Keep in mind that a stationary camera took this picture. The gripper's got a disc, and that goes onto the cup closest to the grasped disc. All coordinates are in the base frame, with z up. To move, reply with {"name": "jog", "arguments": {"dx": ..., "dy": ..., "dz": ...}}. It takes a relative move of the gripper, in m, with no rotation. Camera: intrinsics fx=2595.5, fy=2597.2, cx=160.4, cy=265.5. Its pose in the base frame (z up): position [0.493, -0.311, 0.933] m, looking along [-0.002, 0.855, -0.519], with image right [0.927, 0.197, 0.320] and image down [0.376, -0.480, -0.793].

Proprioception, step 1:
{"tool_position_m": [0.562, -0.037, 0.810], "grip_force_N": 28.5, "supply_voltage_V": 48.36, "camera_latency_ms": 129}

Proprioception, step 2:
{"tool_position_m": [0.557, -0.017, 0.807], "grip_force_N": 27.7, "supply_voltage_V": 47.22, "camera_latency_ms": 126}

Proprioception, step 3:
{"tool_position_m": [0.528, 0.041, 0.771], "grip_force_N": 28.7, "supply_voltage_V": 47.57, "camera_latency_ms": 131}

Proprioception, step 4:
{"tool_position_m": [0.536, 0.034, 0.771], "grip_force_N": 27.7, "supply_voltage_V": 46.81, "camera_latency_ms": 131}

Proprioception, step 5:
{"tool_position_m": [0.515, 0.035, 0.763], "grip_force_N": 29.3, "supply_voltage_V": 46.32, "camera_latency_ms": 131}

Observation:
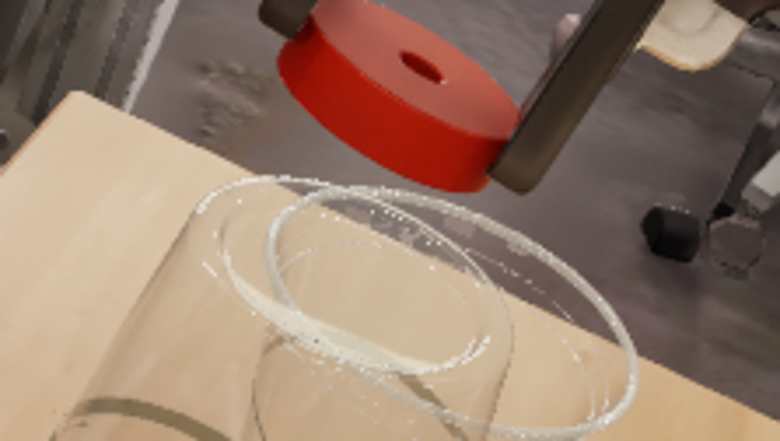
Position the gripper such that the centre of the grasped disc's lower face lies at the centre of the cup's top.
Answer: {"name": "jog", "arguments": {"dx": 0.005, "dy": -0.016, "dz": -0.020}}

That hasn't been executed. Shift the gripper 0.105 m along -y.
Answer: {"name": "jog", "arguments": {"dx": 0.000, "dy": -0.105, "dz": 0.000}}

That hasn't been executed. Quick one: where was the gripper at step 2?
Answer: [0.557, -0.017, 0.807]
